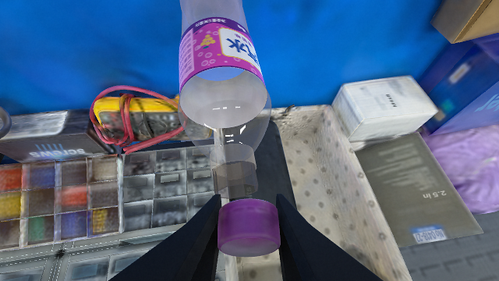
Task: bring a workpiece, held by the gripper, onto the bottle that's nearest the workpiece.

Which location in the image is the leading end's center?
(248, 212)

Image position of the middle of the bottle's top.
(236, 191)

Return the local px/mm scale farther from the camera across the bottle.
0.6

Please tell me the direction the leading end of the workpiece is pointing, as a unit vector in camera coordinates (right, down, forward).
[-0.03, -0.72, 0.69]

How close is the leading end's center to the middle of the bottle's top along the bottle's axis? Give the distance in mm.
12 mm

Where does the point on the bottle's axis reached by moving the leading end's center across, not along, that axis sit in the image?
(239, 214)

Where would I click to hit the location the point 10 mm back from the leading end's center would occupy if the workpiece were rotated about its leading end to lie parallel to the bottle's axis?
(251, 233)

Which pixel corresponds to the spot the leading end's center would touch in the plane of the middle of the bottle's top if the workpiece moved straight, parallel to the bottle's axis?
(244, 190)

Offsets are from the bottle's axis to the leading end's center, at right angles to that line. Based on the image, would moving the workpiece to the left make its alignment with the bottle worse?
No

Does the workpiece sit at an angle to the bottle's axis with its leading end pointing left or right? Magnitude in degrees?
7.2 degrees right

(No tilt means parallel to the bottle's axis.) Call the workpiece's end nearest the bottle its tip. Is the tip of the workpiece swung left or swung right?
It's swung right.

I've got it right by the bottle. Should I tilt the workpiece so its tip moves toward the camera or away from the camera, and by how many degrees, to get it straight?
Tip toward the camera, 13.2°
